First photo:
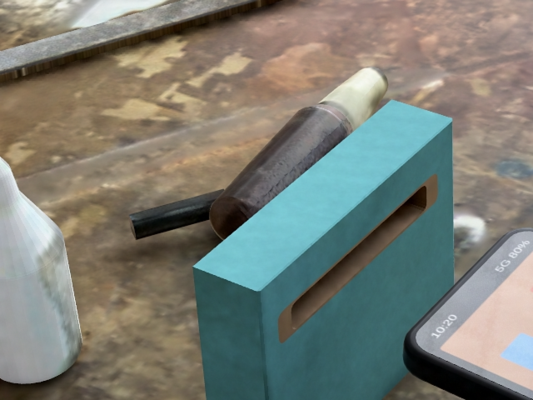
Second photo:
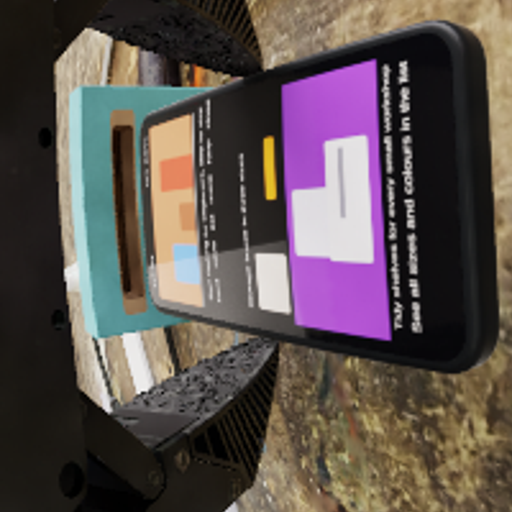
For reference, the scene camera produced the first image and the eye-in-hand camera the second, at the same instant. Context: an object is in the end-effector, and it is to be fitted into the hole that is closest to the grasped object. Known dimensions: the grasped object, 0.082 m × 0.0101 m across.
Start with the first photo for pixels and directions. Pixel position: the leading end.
[455, 290]

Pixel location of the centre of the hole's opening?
[361, 254]

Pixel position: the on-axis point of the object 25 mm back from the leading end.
[522, 318]

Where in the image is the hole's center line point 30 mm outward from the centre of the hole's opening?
[437, 282]

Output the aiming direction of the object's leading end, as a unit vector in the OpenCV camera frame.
[-0.82, -0.35, 0.45]

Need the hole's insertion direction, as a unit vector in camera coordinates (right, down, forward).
[-0.81, -0.29, 0.51]

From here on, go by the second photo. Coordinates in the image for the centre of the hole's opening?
[126, 212]

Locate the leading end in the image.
[151, 213]

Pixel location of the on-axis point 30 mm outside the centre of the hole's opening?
[145, 212]

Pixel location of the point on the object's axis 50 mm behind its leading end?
[206, 209]

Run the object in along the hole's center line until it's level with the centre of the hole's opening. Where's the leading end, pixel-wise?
[126, 213]

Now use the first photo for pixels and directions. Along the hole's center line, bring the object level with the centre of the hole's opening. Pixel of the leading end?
[360, 255]

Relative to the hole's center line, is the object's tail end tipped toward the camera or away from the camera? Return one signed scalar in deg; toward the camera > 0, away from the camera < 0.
-4

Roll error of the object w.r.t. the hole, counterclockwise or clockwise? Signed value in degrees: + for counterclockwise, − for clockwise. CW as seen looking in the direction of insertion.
-1

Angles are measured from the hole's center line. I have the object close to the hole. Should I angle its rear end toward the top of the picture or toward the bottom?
Top

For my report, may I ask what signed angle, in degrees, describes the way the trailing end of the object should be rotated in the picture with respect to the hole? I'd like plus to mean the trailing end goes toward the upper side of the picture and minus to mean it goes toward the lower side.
+3°
